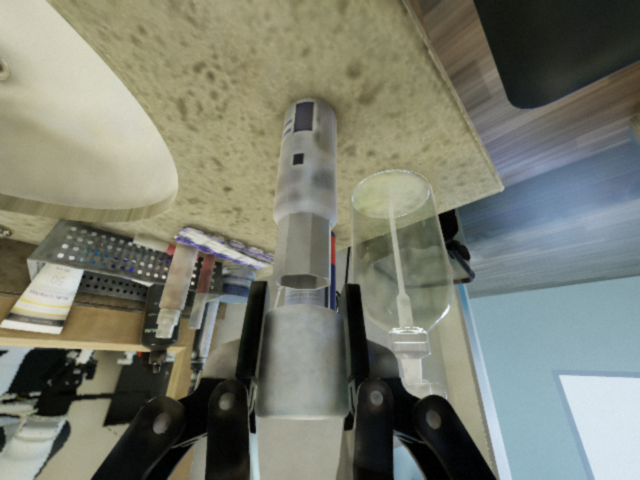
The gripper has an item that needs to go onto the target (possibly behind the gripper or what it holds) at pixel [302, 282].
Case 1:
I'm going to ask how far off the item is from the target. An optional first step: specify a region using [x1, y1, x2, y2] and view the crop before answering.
[200, 210, 470, 480]
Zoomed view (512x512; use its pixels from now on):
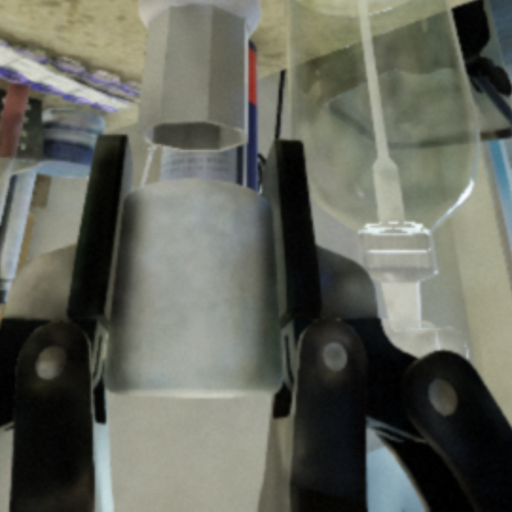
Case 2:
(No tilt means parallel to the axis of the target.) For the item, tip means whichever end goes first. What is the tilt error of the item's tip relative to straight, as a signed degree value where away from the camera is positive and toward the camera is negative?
+11°
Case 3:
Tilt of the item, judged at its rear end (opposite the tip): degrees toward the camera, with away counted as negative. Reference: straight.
11°
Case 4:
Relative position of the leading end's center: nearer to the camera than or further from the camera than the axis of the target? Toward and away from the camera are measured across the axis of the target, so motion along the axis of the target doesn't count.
Nearer
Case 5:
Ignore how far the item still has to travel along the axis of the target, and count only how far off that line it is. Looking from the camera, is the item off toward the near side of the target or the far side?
Near side
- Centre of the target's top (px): [193, 137]
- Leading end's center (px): [197, 205]
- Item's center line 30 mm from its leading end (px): [191, 353]
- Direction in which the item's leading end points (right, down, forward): [0.00, -0.79, 0.61]
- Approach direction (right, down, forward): [0.02, -0.90, 0.44]
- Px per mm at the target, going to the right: 3.8
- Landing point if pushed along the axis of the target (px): [201, 130]
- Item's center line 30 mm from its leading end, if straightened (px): [190, 353]
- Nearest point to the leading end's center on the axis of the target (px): [189, 209]
